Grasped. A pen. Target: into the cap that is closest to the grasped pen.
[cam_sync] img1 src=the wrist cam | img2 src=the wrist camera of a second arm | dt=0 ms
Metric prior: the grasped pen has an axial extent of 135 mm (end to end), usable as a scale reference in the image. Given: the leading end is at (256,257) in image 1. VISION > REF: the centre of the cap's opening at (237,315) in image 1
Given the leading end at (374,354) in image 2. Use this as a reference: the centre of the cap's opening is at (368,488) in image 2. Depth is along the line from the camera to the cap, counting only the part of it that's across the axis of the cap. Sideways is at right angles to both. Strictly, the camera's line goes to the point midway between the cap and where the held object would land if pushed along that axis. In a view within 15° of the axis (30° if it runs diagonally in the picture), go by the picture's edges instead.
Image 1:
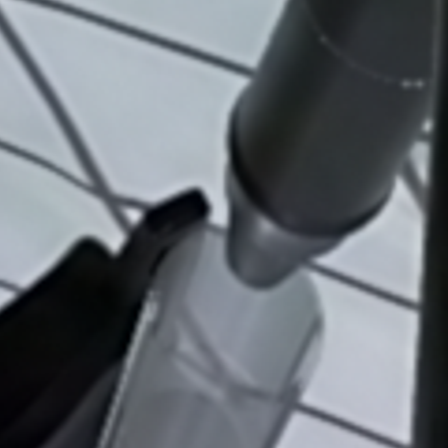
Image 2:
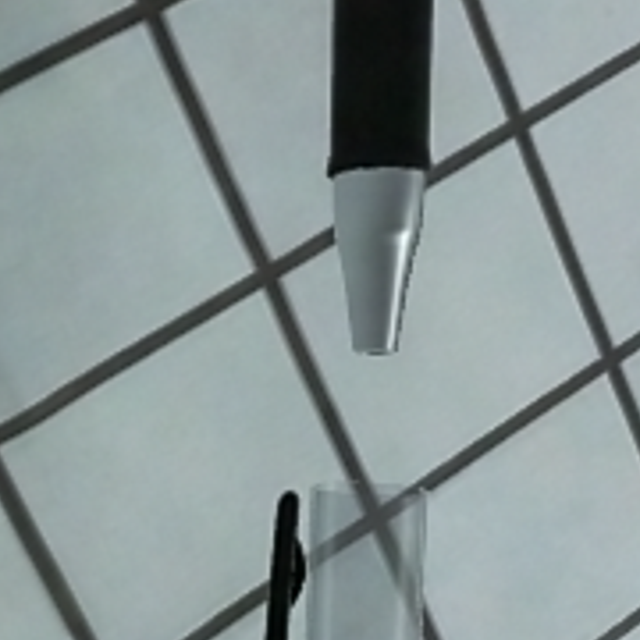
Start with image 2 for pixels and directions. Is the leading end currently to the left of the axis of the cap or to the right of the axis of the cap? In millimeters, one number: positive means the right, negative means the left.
0.0
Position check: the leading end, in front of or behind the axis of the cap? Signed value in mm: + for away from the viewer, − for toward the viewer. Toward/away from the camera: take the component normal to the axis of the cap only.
-0.3
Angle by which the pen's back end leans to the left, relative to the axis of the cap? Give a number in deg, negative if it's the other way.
1
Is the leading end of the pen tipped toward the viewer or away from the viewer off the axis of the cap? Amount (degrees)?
Toward, 4°
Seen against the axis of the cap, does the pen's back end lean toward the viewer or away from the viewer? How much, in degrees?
Away, 4°
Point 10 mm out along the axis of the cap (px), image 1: (258,264)
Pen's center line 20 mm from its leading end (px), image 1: (327,118)
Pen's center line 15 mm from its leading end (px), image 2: (378,179)
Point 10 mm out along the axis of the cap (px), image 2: (373,373)
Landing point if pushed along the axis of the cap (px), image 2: (368,489)
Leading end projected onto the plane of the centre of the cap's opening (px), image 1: (232,317)
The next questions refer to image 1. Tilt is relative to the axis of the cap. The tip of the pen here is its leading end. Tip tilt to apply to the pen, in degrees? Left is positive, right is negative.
-2°
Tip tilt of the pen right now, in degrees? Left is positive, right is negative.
+2°
